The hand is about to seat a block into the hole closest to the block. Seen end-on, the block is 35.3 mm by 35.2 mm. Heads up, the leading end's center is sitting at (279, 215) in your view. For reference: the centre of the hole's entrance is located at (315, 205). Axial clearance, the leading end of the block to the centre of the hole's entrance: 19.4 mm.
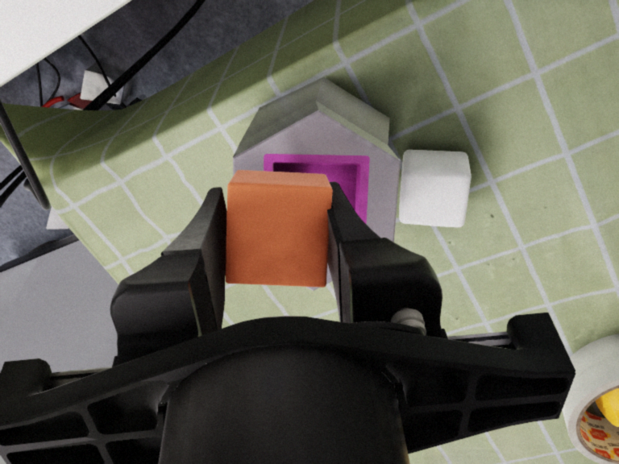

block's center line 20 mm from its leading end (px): (279, 226)
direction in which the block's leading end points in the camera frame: [-0.04, -0.23, 0.97]
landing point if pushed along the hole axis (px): (280, 201)
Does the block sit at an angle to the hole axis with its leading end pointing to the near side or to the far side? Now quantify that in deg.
far side, 6 degrees
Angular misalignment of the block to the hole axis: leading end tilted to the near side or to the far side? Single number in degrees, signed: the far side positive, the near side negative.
+6
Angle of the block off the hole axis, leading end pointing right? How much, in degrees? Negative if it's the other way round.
-1
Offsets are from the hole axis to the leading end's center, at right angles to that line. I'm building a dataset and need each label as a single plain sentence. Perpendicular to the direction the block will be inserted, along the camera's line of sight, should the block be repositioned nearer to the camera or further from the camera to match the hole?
It should be repositioned further from the camera.
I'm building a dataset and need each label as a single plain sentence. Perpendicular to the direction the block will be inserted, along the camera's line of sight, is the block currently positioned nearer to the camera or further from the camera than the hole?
It is positioned nearer to the camera.
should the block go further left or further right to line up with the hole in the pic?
further right
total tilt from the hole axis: 6 degrees
